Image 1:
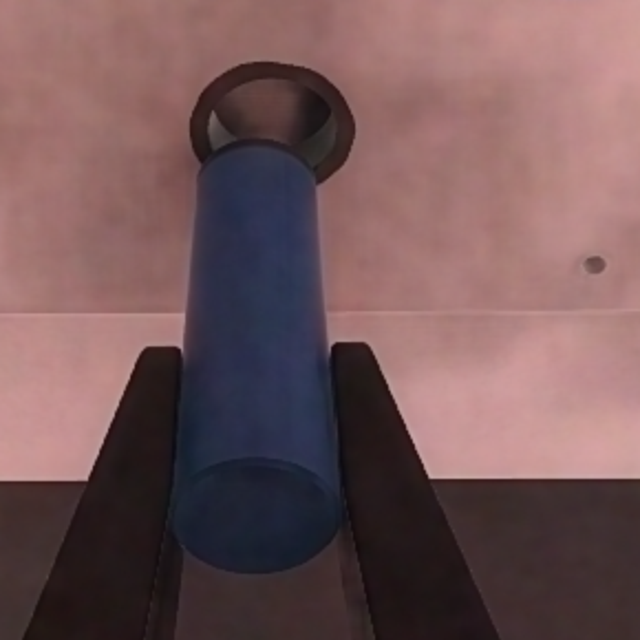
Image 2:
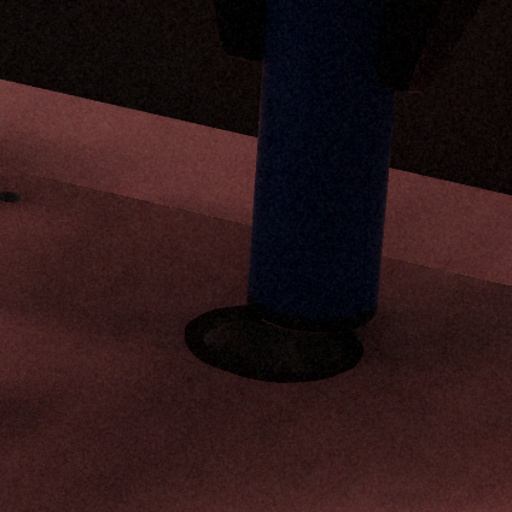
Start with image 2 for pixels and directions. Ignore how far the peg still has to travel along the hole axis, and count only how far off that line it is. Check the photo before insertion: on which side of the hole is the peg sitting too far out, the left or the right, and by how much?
The right, 4.3 mm

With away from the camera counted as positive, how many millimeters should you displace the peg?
-5.7 mm

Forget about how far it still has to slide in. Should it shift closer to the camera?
Yes

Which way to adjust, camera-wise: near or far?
Near.
